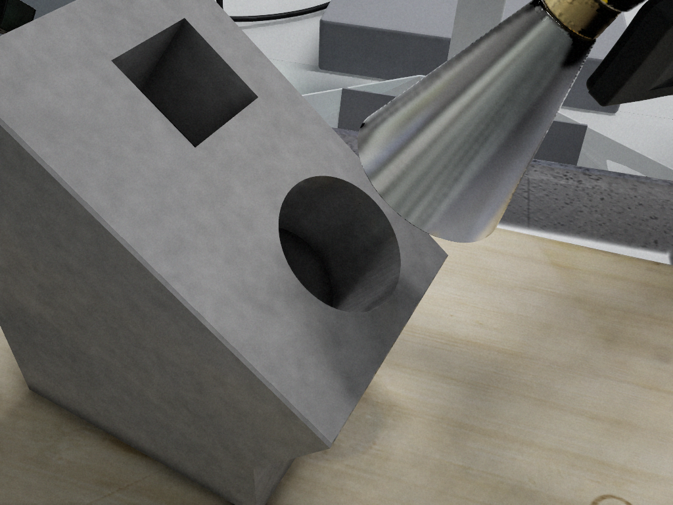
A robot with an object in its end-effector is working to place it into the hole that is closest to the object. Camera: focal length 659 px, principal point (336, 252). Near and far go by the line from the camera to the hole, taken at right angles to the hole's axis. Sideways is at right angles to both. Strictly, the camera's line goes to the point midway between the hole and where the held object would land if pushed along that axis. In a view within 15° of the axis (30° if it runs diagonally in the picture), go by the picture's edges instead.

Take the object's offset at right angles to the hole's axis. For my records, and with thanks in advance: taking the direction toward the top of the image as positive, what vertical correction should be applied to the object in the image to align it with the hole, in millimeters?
-2 mm

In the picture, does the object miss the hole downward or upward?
It misses upward in the picture.

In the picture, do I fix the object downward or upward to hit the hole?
Fix it downward in the picture.

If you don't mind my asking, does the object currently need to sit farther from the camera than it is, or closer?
closer

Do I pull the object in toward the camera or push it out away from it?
Pull it in toward the camera, 1 mm.

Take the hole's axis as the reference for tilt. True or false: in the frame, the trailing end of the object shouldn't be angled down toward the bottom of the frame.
False

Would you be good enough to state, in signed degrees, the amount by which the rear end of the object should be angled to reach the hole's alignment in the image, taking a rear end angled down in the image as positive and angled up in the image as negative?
+12°

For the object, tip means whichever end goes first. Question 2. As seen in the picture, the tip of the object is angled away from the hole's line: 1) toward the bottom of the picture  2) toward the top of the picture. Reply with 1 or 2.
1
